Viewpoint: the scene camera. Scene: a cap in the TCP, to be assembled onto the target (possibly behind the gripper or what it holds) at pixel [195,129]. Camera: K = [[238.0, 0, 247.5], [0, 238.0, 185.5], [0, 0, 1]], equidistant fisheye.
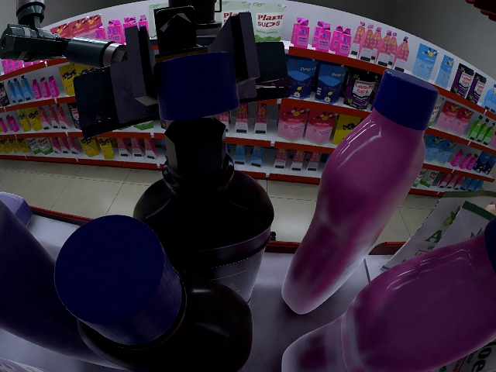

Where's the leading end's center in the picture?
(199,109)
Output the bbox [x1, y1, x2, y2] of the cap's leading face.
[160, 101, 239, 120]
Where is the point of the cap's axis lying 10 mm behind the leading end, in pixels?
(195,82)
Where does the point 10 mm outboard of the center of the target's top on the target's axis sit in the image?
(193,104)
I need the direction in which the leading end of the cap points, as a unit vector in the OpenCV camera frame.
[0.09, 0.87, 0.49]
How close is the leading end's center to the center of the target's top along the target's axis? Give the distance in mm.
7 mm
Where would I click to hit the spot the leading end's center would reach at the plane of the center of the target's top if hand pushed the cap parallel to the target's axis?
(200,127)
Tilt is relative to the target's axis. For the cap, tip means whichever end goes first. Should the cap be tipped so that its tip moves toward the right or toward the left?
Its tip should move toward the left.
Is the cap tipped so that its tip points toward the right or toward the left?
Its tip points toward the right.
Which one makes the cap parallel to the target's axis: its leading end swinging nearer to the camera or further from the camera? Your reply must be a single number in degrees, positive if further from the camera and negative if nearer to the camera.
15.7
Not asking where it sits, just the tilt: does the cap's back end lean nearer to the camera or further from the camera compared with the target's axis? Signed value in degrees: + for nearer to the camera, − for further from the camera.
-15.7
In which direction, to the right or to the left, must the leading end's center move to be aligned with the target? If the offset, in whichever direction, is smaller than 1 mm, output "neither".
left
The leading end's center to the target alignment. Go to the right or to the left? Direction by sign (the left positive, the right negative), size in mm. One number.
2
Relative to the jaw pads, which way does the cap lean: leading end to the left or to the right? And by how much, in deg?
0.1° right
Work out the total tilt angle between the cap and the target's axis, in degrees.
16.8
